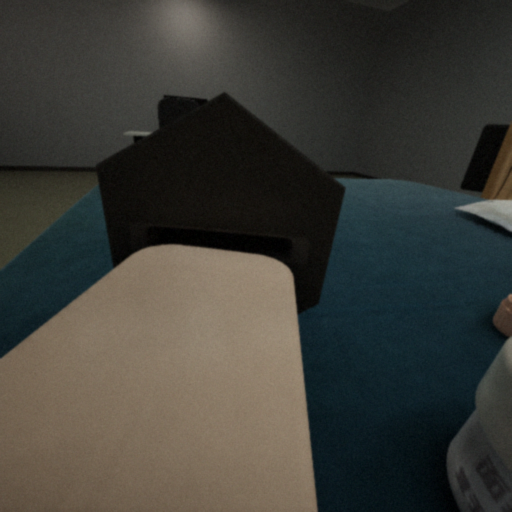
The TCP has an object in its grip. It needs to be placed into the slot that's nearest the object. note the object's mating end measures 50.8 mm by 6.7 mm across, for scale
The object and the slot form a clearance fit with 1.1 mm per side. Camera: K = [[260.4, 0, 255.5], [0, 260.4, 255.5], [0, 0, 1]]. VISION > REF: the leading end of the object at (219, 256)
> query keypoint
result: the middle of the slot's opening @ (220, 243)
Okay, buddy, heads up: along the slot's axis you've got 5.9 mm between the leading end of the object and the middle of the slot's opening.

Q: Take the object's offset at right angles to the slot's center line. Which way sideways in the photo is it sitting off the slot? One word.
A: right
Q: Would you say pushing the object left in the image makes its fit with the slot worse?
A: No
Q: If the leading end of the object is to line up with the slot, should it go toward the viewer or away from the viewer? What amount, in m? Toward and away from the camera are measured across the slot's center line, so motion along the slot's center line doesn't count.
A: Toward, 0.0022 m
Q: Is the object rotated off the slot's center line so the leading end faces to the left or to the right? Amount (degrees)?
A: Right, 4 deg
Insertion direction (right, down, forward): [0.01, -0.44, 0.90]
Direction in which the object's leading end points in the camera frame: [0.08, -0.41, 0.91]
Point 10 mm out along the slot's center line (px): (216, 255)
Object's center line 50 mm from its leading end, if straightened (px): (179, 380)
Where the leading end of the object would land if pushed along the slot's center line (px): (221, 249)
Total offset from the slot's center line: 0.0024 m
